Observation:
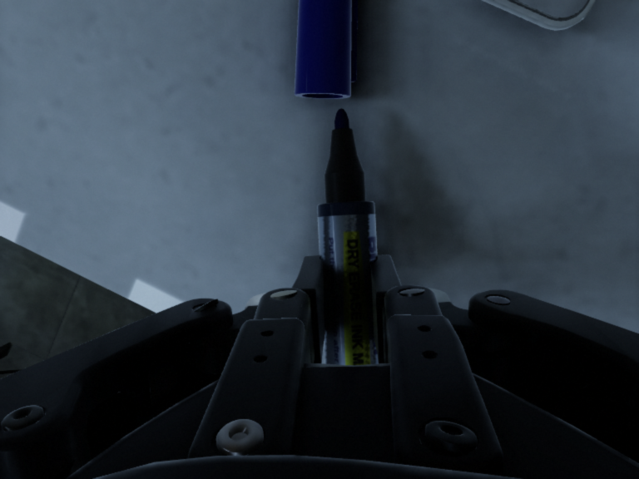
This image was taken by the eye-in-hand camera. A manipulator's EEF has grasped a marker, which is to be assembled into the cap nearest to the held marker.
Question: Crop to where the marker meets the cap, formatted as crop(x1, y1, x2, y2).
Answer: crop(270, 70, 420, 220)
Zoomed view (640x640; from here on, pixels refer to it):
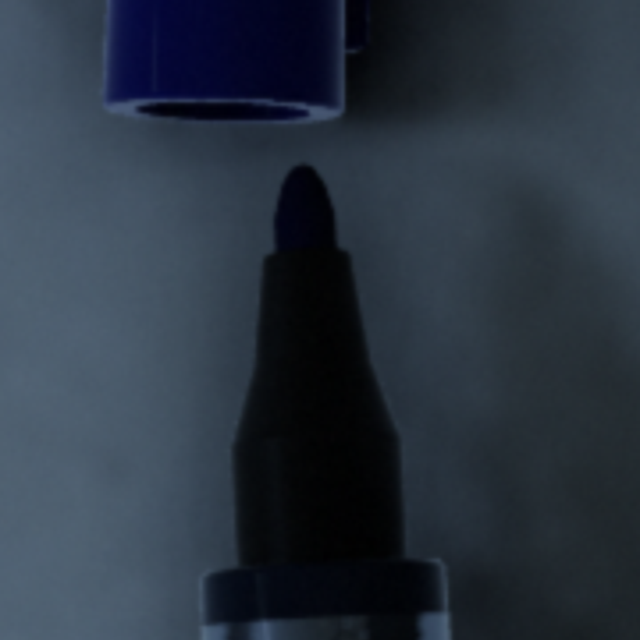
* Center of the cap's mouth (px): (222, 111)
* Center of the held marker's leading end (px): (301, 163)
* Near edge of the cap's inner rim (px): (221, 101)
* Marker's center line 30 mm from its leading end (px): (321, 563)
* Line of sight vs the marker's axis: 76°
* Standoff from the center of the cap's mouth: 4.2 mm
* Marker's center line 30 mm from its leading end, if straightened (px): (288, 561)
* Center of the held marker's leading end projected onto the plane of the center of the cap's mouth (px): (303, 105)
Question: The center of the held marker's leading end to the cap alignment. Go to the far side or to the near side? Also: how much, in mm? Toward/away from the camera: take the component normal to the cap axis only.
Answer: Can't tell exactly from this view: probably between 1.0 mm to the near side and 10.0 mm to the far side. A closer look or another angle would help.
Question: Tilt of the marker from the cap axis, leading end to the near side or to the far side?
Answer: Far side
